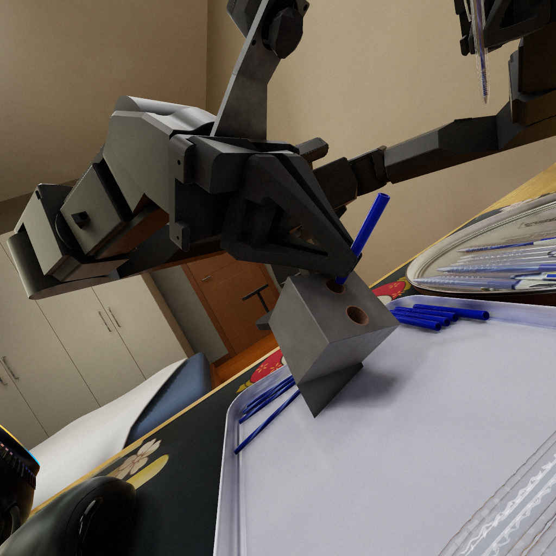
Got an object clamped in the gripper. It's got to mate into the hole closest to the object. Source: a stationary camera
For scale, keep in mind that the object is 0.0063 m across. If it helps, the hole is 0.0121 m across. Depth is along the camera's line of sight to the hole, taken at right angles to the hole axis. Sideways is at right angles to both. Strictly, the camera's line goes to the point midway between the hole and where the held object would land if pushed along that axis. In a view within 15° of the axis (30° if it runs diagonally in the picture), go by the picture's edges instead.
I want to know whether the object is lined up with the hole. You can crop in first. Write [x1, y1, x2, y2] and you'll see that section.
[290, 230, 390, 330]
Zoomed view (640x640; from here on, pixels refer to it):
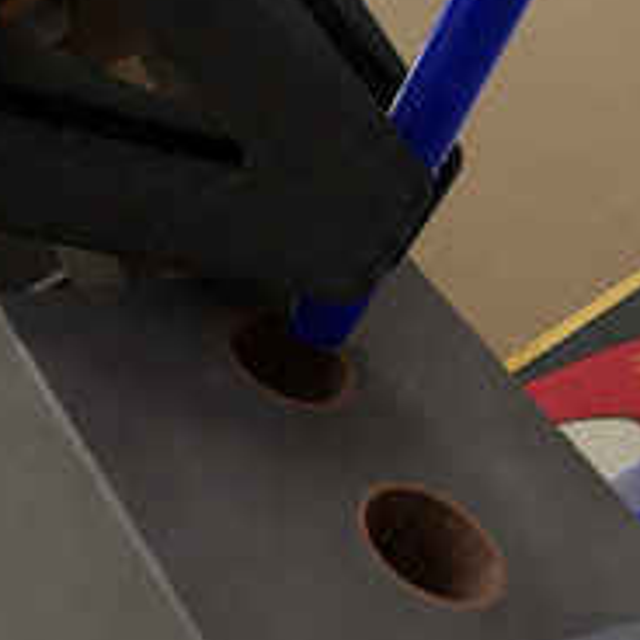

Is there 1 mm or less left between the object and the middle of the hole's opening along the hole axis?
Yes

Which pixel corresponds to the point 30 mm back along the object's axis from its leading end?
[450, 72]

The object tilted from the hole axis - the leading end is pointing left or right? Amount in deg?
Right, 4°

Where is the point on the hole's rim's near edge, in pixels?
[268, 388]

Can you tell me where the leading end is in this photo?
[313, 334]

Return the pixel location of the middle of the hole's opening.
[288, 356]

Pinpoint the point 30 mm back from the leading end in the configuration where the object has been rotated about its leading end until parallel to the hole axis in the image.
[471, 84]

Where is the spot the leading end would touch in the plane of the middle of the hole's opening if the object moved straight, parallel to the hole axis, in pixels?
[310, 339]

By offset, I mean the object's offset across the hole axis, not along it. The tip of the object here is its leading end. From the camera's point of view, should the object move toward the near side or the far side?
Toward the near side.

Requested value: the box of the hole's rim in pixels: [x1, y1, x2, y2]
[229, 312, 347, 403]

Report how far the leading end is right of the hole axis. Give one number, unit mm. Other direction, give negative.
0.9

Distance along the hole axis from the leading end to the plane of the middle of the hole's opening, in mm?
0.6 mm

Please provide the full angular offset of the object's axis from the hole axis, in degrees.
4°
